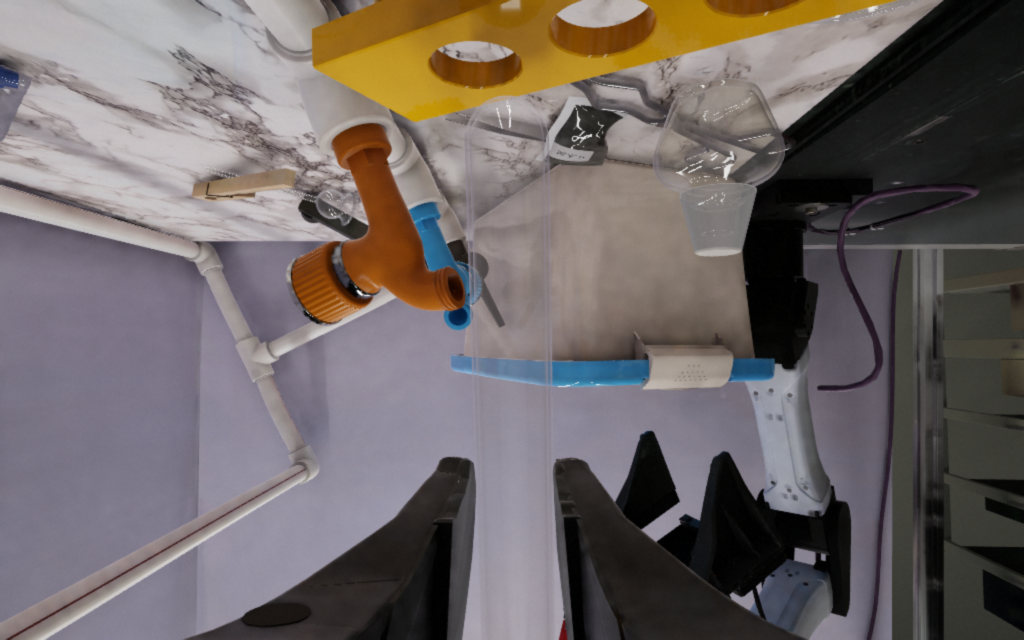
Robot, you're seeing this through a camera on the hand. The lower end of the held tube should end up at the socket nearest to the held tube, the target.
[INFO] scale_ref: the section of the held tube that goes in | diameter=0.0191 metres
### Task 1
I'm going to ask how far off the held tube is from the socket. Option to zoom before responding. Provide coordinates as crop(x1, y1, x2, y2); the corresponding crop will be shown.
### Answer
crop(190, 0, 720, 530)
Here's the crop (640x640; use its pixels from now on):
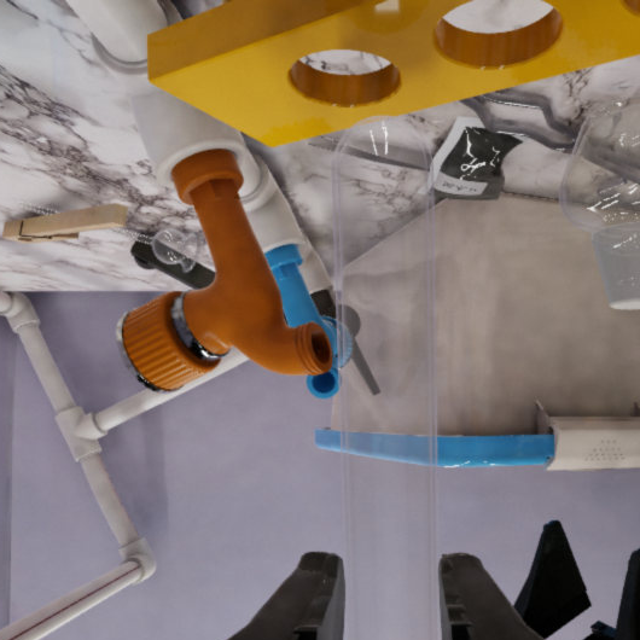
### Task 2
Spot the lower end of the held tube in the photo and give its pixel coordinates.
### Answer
[381, 116]
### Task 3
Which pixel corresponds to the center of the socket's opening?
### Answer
[345, 80]
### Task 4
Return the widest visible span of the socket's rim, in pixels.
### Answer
111
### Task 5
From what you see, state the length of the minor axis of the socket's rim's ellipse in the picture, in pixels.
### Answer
55
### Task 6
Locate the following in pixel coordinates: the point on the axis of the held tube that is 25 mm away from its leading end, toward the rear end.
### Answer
[384, 250]
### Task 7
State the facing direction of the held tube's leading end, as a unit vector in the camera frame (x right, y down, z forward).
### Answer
[-0.02, -0.99, -0.14]
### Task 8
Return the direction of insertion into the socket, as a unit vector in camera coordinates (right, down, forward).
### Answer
[0.00, -1.00, 0.05]
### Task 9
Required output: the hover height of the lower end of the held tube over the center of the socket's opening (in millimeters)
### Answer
9.6
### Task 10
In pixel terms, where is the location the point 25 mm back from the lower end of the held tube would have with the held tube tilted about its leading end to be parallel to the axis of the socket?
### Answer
[381, 246]
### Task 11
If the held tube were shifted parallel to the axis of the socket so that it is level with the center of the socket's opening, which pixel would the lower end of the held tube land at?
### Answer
[381, 67]
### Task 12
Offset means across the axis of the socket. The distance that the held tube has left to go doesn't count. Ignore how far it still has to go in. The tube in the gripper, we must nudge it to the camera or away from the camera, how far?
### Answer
Away from the camera, 5.3 mm.
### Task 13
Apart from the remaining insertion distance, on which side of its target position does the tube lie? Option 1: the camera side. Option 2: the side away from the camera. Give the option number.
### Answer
1
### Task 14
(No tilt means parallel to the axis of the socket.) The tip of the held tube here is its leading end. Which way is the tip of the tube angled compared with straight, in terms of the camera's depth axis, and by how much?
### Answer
Toward the camera, 10.5°
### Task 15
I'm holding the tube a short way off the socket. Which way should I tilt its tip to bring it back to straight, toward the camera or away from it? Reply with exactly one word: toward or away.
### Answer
away
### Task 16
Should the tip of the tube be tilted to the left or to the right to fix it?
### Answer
The tip should be tilted to the right.
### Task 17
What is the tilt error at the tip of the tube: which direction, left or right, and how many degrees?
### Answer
Left, 1.8°
